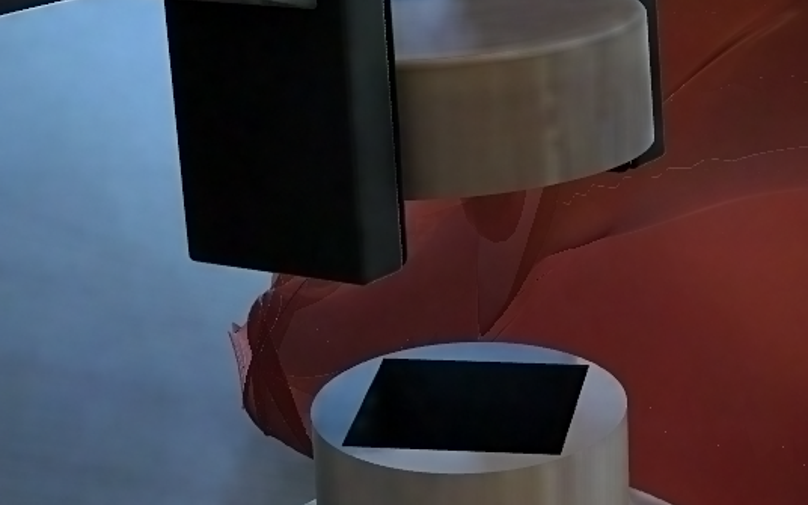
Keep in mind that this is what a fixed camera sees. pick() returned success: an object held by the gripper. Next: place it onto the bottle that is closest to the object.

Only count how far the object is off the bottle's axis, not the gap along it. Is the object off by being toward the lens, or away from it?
Away from the lens, 7.3 mm.
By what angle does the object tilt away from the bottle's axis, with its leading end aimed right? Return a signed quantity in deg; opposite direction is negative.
+2
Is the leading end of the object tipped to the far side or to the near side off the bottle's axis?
near side
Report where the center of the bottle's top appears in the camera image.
(468, 404)
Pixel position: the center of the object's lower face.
(451, 149)
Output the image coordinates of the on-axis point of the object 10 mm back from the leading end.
(443, 48)
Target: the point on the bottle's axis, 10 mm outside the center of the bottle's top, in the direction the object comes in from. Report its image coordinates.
(464, 309)
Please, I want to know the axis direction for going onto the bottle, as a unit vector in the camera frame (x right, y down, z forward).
[0.06, 0.94, 0.35]
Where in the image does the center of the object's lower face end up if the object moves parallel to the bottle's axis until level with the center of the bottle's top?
(461, 374)
